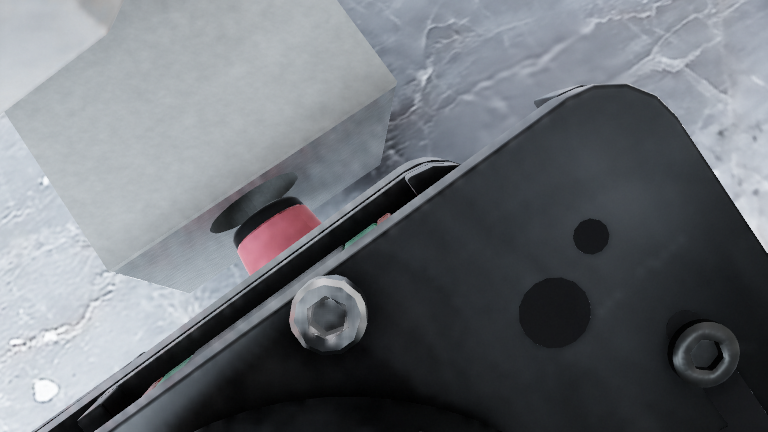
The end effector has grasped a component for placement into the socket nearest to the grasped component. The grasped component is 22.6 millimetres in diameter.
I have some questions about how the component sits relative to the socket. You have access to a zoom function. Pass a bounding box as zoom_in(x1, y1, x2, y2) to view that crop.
zoom_in(150, 120, 320, 290)
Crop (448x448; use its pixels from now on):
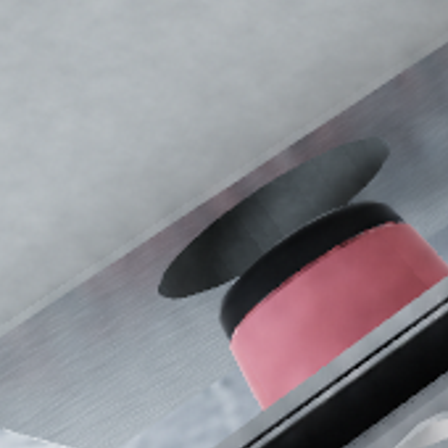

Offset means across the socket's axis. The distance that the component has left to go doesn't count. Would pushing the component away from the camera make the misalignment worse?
Yes

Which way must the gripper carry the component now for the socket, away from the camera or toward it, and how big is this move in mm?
Toward the camera, 2.1 mm.

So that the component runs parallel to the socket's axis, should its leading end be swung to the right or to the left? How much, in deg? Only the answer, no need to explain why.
right, 1°

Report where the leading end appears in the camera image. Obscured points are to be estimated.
(293, 247)

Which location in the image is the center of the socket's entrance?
(277, 219)

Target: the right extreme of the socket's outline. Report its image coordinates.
(390, 143)

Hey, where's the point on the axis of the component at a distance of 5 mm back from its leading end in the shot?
(325, 291)

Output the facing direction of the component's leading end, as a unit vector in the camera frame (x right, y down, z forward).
[-0.59, -0.80, 0.12]

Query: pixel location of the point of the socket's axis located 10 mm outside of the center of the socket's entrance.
(340, 310)

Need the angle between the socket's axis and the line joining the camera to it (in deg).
76°

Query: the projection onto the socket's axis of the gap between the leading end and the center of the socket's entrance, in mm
2.5 mm

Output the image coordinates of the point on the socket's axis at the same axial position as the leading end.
(292, 241)

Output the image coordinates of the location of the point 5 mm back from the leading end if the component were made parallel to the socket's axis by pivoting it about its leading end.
(324, 292)

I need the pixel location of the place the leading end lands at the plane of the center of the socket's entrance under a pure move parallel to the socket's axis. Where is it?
(278, 225)
